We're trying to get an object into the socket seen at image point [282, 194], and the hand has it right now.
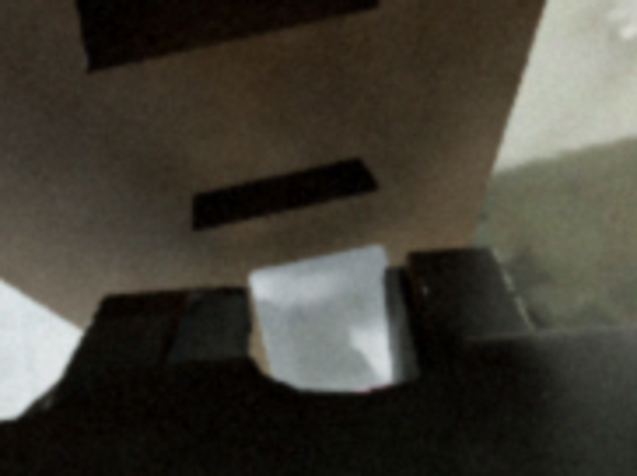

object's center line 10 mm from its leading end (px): (334, 345)
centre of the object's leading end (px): (315, 262)
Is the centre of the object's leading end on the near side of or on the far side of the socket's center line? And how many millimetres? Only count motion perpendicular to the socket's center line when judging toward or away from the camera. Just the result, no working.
13.3 mm to the far side
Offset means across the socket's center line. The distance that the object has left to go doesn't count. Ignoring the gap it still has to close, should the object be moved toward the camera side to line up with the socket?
Yes
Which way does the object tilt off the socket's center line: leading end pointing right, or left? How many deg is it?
0°
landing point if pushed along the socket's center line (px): (308, 230)
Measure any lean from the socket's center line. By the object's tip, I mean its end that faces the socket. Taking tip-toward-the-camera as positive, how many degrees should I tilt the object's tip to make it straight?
-26 degrees
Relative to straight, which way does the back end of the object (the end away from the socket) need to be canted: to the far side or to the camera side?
Camera side
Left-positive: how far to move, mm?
1.9 mm
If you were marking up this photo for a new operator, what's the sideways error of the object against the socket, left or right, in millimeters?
Right, 1.9 mm
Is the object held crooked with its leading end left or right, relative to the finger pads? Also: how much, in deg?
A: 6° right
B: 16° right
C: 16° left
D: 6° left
D
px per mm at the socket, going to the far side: 3.5
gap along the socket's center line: 3.8 mm
